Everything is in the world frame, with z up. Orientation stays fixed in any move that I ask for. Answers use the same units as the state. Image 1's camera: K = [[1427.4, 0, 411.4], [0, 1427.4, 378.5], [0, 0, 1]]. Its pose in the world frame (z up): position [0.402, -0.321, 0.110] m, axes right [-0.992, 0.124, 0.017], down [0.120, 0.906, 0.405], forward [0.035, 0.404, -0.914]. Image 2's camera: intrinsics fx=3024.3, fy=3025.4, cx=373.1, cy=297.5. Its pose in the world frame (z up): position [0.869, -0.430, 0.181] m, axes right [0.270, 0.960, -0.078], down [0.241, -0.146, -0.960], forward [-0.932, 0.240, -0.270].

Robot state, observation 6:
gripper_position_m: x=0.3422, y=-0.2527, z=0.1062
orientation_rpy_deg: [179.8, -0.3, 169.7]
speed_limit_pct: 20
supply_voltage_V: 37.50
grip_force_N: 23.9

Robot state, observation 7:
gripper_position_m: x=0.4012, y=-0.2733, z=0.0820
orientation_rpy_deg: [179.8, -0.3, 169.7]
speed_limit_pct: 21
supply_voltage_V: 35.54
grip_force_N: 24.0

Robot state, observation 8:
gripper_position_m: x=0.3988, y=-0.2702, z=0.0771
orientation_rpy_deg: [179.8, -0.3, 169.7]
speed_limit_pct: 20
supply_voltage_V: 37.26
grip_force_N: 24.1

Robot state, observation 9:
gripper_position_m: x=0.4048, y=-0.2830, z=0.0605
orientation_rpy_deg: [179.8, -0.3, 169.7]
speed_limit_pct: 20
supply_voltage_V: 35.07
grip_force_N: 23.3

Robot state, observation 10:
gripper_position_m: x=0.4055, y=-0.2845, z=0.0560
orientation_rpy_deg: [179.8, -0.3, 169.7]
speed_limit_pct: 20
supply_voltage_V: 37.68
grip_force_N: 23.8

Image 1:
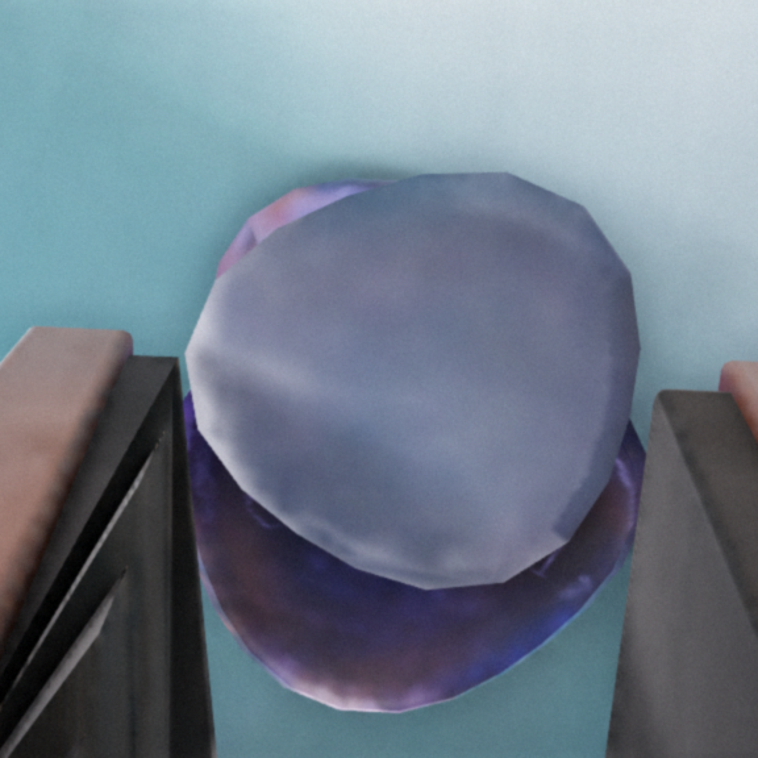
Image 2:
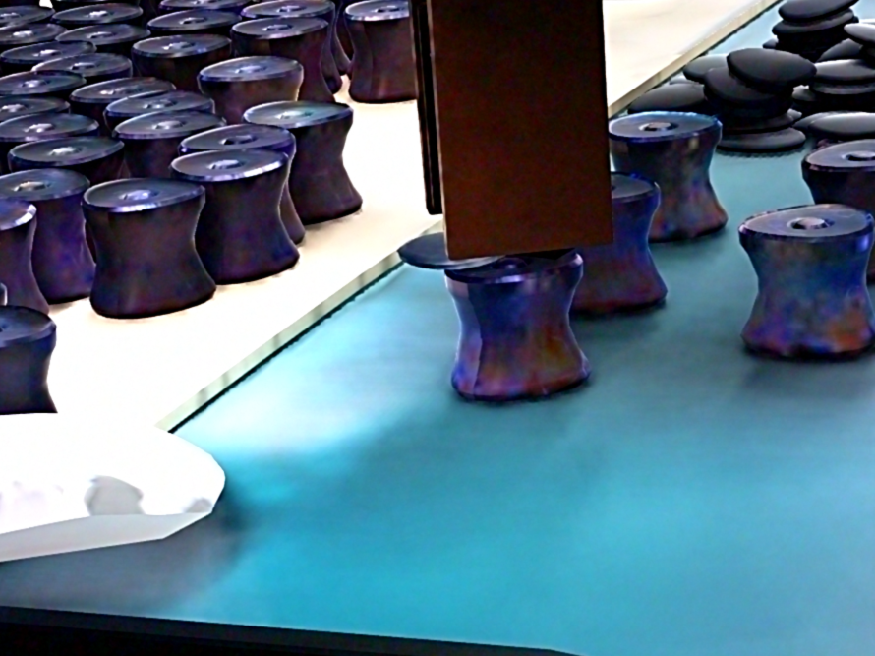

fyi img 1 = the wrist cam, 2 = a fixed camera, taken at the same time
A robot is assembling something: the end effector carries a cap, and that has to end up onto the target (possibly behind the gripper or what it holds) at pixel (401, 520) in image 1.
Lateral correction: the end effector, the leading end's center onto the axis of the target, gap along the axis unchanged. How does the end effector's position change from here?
x=0.0021, y=0.0082, z=0.0000
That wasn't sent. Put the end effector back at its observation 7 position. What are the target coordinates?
x=0.4012, y=-0.2733, z=0.0820
